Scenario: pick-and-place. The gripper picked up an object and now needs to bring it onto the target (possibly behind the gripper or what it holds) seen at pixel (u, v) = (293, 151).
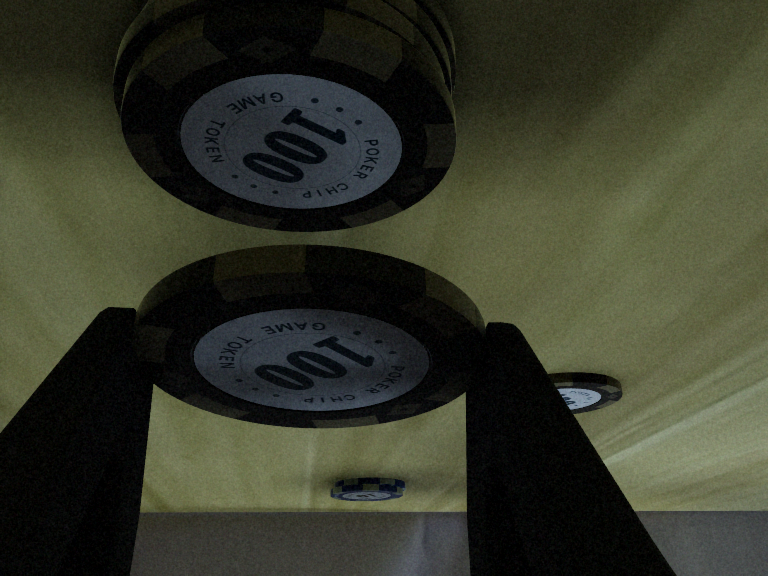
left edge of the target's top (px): [122, 141]
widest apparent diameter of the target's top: 338 px
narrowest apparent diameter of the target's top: 203 px
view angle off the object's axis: 63°
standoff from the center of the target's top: 23 mm
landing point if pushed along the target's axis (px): [319, 182]
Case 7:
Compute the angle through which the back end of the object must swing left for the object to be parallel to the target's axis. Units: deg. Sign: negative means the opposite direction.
-1
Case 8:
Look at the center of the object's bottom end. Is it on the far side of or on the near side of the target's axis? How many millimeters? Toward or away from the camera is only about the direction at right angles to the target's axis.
6 mm to the far side
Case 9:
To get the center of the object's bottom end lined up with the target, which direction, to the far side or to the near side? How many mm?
6 mm to the near side
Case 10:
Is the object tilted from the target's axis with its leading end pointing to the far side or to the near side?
far side
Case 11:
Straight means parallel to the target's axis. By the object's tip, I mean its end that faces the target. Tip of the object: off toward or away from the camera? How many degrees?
Away, 7°
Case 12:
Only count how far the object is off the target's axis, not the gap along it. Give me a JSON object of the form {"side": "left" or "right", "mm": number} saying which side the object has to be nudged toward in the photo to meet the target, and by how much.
{"side": "left", "mm": 3}
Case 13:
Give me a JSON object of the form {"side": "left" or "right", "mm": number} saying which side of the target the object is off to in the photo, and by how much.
{"side": "right", "mm": 3}
